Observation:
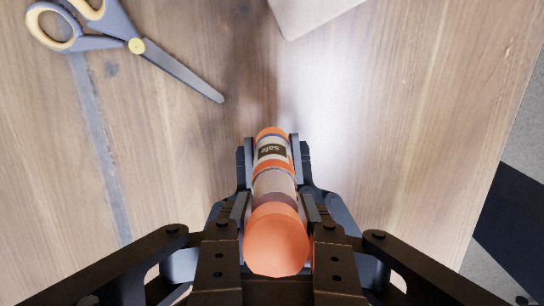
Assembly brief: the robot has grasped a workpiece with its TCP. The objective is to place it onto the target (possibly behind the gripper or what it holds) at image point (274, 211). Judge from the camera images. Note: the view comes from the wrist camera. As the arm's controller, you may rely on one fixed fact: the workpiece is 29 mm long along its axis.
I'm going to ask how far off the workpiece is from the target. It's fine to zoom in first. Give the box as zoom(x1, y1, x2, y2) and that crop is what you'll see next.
zoom(180, 160, 320, 300)
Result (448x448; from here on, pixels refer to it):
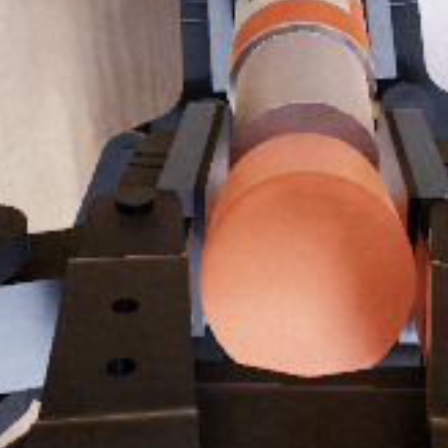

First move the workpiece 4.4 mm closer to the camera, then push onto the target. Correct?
No. Tilt the workpiece's back end 24° farther from the camera, pivoting on its leading end. Then make that move, and guide it straight on.
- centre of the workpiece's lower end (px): [303, 220]
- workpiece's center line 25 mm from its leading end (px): [306, 272]
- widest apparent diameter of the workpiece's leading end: 177 px
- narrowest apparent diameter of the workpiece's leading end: 175 px
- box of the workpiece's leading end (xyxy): [215, 133, 391, 308]
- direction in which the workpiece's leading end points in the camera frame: [-0.01, 0.01, 1.00]
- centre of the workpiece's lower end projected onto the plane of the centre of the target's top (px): [302, 189]
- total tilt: 24°
